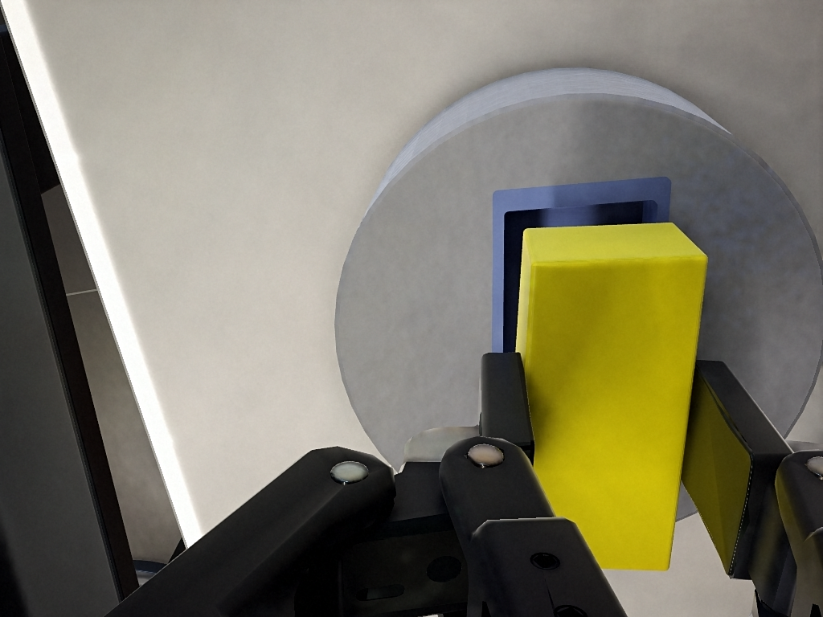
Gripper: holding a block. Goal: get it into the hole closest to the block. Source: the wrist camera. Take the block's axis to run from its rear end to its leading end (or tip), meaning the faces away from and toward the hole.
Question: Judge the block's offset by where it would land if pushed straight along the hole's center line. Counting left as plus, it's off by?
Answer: -1.1 mm
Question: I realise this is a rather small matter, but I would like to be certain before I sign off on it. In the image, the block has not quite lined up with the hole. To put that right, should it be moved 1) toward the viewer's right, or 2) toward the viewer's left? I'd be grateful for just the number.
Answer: 2
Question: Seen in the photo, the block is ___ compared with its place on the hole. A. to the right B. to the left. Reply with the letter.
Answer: A
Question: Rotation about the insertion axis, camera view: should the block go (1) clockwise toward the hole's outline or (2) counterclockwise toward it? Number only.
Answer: 2
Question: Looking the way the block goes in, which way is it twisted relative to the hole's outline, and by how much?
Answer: Clockwise, 3°
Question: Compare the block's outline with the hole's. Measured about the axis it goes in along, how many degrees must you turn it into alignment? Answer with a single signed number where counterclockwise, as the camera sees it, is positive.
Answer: +3 degrees
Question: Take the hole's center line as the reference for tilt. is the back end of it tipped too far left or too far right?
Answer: right
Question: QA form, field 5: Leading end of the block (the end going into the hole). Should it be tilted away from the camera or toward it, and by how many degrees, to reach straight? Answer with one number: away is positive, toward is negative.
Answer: -3°
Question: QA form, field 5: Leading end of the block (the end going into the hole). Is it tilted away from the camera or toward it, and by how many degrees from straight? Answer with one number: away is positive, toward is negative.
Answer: 3°
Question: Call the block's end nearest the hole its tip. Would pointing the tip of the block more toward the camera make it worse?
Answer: No
